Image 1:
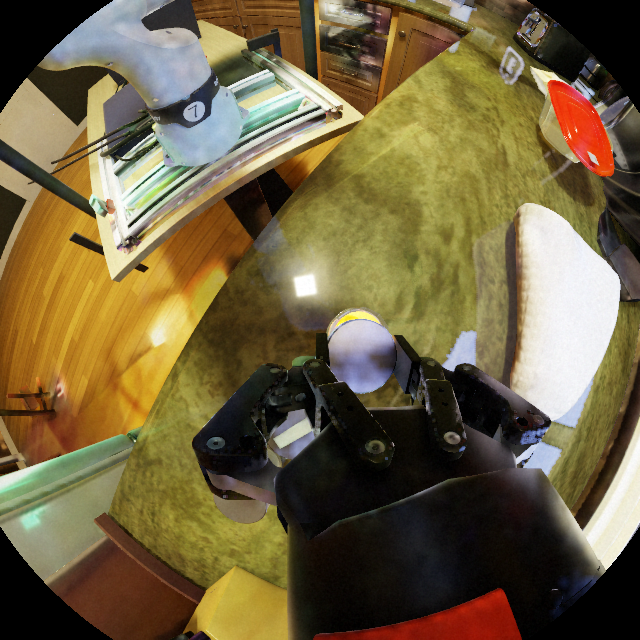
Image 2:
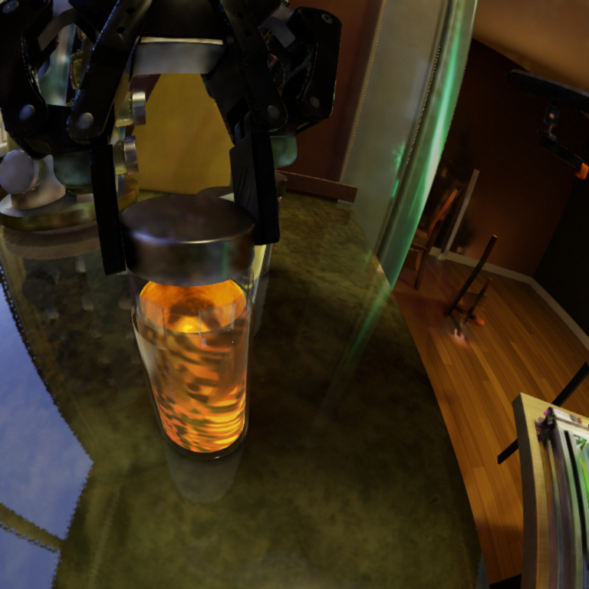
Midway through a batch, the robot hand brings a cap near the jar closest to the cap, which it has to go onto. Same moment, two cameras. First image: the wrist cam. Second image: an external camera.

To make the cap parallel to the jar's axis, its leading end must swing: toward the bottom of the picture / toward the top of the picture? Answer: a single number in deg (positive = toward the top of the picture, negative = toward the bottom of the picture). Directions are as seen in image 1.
-0.6

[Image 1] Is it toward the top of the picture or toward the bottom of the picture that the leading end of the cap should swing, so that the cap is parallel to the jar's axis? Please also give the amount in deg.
0.6° down

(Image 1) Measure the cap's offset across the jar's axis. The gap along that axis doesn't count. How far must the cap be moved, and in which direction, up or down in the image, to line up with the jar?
11.4 mm up

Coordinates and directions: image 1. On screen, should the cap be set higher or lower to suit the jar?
higher

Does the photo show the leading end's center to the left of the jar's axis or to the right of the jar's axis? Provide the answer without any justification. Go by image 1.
left
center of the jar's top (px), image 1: (360,337)
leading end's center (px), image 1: (358,354)
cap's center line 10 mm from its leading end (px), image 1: (360,355)
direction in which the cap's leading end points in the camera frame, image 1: [0.02, 0.09, 1.00]
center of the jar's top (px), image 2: (192,272)
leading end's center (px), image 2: (188,249)
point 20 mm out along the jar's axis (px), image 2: (194,211)
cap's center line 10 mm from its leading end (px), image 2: (189,221)
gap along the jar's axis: 2.2 mm
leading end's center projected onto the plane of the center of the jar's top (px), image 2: (188,255)
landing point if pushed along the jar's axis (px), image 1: (358,354)

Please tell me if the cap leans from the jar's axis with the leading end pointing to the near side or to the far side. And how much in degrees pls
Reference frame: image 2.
0.4° to the near side

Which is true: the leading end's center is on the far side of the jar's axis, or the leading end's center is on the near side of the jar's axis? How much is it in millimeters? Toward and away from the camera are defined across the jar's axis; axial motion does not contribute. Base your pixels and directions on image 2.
11.4 mm to the far side

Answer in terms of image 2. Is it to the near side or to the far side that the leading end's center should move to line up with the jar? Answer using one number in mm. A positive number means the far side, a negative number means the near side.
-11.4
